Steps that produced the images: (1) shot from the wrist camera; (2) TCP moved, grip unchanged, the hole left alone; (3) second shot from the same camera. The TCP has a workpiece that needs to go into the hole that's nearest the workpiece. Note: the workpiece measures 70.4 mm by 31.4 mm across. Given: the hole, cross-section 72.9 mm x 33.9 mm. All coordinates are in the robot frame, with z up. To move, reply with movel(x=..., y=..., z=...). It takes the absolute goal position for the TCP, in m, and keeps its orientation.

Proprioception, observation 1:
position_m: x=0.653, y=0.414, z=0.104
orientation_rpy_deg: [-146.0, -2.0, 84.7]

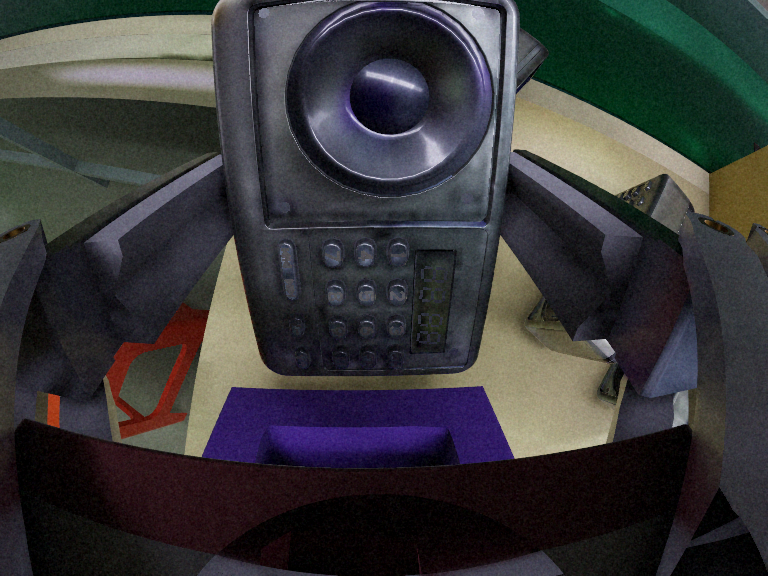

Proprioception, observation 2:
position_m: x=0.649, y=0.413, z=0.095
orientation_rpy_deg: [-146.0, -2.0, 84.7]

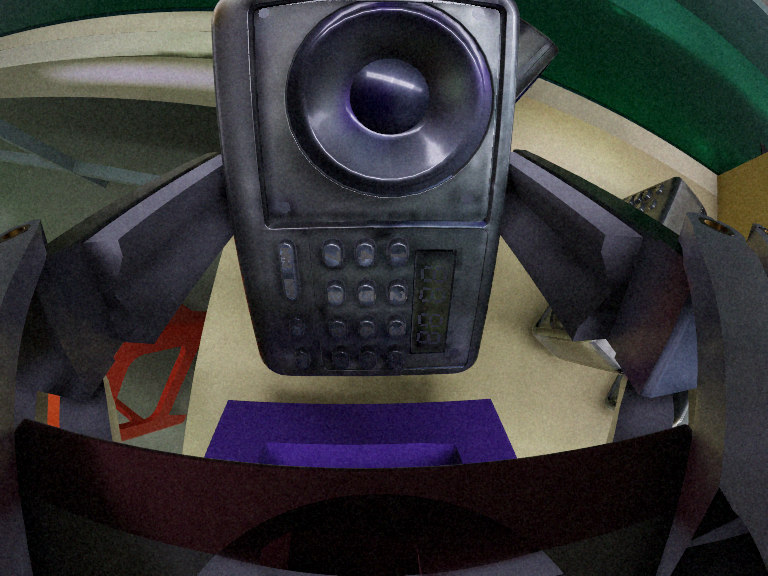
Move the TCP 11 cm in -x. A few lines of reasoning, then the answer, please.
Now at x=0.649, y=0.413, z=0.095
Move by x=-0.110, y=0.000, z=0.000
x: 0.649 - 0.110 = 0.539
y: 0.413 + 0.000 = 0.413
z: 0.095 + 0.000 = 0.095
Answer: movel(x=0.539, y=0.413, z=0.095)
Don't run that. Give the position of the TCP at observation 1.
x=0.653, y=0.414, z=0.104
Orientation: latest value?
[-146.0, -2.0, 84.7]
